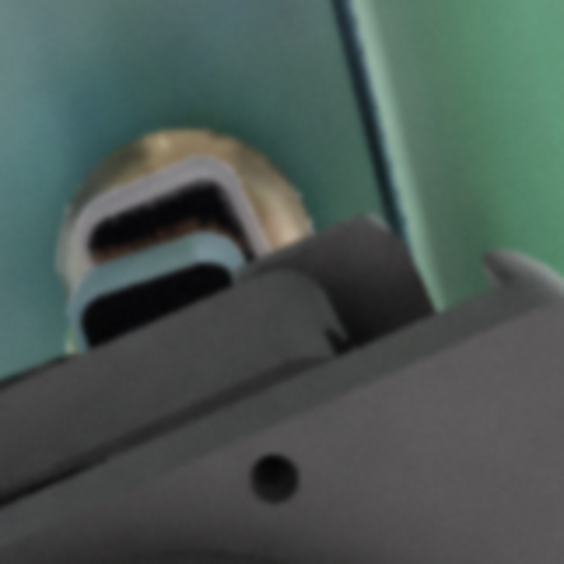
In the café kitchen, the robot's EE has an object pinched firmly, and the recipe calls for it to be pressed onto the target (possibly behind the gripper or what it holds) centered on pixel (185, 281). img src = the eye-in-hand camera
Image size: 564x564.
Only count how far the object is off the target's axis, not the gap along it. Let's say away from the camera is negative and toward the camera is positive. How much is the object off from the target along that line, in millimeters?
-12 mm
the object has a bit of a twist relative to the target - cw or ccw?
cw
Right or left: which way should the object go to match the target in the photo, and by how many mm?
Right, 2 mm
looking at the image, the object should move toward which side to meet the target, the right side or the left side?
the right side
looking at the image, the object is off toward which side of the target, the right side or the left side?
the left side
